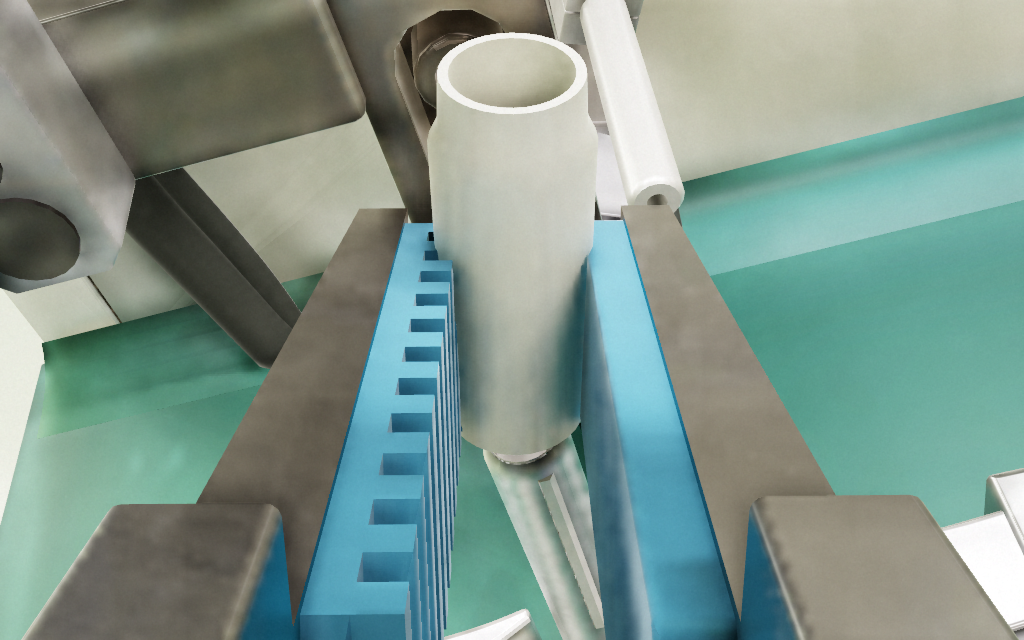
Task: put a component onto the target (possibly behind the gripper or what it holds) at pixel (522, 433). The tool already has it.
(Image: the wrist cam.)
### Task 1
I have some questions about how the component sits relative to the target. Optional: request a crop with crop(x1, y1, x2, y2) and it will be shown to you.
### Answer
crop(240, 10, 800, 570)
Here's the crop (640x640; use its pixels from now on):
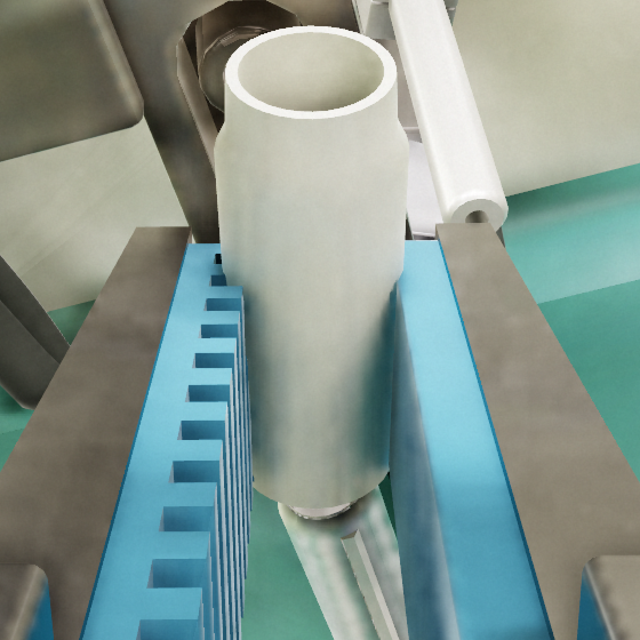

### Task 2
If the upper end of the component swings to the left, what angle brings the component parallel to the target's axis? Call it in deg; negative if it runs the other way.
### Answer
13

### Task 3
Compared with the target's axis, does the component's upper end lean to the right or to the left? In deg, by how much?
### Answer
13° right

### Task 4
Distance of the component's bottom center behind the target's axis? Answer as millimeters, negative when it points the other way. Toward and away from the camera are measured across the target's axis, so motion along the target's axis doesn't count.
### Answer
-0.3

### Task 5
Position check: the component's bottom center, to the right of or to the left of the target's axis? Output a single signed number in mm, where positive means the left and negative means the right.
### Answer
-0.2

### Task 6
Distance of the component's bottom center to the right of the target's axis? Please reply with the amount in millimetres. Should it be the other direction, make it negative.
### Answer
0.2

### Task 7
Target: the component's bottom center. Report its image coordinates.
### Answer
(314, 451)

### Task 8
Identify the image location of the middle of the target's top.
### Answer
(323, 483)

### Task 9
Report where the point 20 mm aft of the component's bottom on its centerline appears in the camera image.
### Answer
(312, 224)

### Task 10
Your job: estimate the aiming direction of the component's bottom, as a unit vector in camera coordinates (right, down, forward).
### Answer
[0.01, 0.72, 0.69]

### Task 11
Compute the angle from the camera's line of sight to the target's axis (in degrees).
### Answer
40

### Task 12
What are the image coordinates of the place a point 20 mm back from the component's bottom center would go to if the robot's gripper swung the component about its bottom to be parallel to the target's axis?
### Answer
(234, 240)

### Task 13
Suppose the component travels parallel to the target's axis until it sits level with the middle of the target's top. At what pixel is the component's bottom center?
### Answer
(327, 485)
